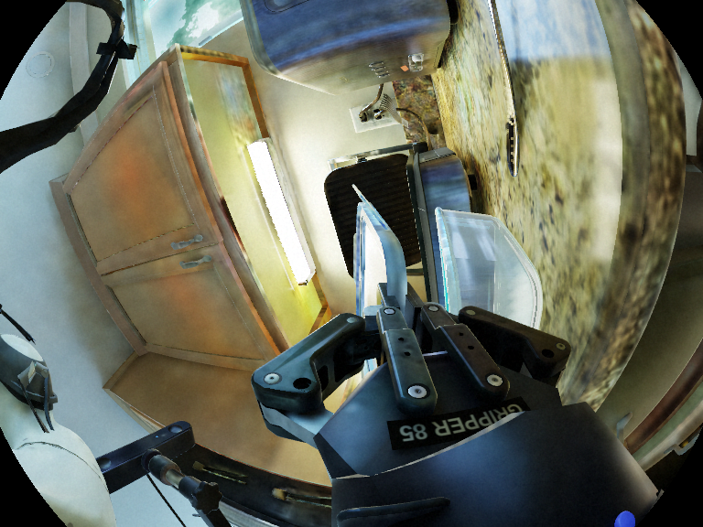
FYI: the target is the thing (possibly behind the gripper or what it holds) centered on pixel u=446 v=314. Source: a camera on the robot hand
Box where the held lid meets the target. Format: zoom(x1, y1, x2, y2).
zoom(190, 117, 600, 527)
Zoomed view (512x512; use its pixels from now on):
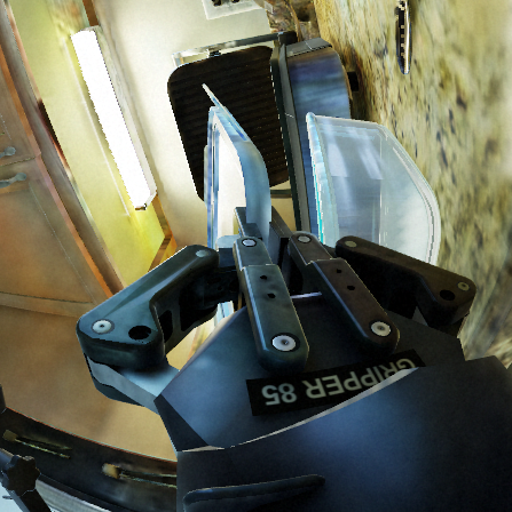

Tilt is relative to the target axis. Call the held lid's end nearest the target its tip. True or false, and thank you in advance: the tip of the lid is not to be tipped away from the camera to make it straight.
True

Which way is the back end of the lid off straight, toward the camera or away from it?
Toward the camera, by 23°.

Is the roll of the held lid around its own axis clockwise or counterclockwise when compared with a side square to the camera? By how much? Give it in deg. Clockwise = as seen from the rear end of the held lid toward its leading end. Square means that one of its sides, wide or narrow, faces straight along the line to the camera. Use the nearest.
33 degrees clockwise
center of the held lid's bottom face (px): (234, 234)
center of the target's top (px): (320, 246)
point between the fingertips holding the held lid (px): (253, 224)
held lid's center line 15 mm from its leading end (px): (214, 235)
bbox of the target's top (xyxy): [303, 103, 323, 400]
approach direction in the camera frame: [0.94, -0.11, -0.32]
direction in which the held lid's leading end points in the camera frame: [1.00, -0.03, 0.07]
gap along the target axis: 63.6 mm
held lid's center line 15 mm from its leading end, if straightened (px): (214, 235)
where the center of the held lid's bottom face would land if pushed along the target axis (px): (319, 226)
